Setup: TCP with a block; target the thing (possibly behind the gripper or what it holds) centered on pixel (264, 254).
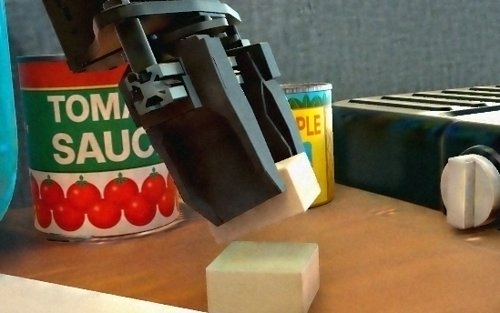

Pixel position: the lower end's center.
(272, 217)
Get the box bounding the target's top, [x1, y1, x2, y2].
[203, 240, 319, 271]
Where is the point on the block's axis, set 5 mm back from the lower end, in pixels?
(266, 203)
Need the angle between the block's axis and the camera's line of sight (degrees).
82.4°
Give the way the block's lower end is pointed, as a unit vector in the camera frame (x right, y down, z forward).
[0.39, 0.92, 0.04]
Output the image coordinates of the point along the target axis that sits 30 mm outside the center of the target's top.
(259, 161)
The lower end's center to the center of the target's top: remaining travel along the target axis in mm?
11.4 mm
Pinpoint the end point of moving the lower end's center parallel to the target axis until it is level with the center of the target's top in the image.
(273, 252)
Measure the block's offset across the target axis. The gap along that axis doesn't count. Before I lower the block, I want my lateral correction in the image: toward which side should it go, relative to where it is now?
The left.
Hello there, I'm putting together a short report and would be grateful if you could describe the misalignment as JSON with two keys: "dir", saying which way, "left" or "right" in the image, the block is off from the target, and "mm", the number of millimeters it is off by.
{"dir": "right", "mm": 3.1}
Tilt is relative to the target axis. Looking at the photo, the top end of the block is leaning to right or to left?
left
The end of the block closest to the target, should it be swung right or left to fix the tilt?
It should be swung left.
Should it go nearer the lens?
Yes
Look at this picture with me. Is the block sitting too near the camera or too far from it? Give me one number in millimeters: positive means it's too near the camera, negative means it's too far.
-1.6 mm
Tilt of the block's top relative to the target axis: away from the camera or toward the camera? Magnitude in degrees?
Away, 6.4°
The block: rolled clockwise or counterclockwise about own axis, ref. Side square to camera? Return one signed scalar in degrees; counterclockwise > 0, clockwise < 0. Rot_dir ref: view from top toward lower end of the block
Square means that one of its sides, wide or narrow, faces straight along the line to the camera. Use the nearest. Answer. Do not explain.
-17.2
